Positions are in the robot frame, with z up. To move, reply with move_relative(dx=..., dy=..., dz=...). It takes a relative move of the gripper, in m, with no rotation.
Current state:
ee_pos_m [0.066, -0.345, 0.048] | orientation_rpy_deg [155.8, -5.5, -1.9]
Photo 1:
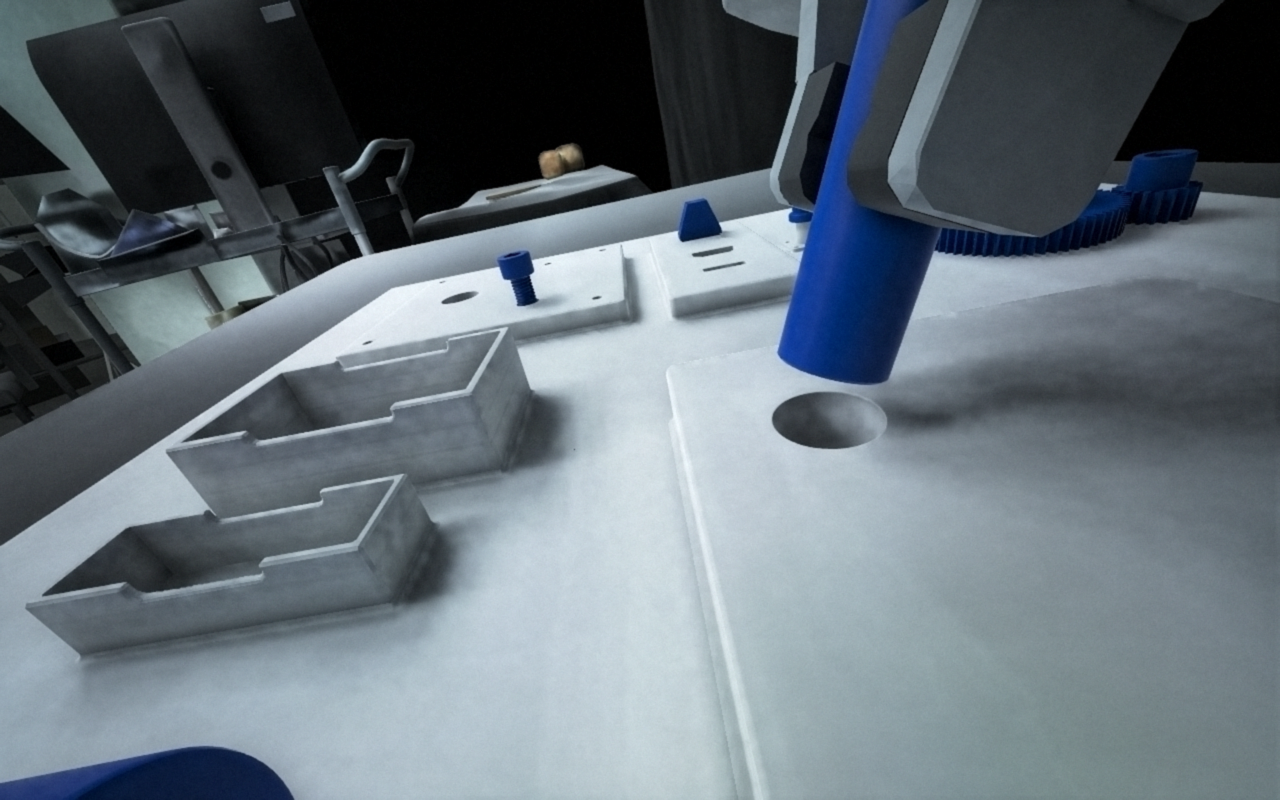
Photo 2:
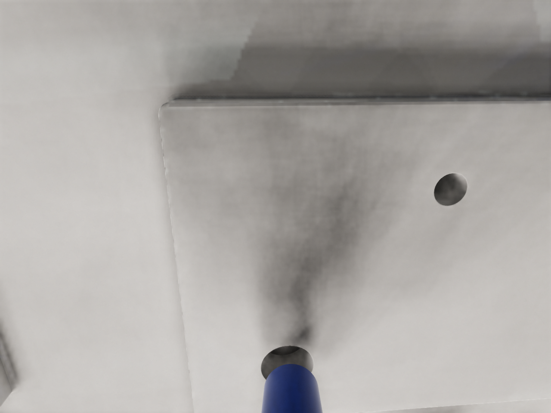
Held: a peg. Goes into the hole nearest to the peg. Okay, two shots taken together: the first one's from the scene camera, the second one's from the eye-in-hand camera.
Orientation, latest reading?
[155.8, -5.5, -1.9]
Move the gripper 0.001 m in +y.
move_relative(dx=0.000, dy=0.001, dz=0.000)
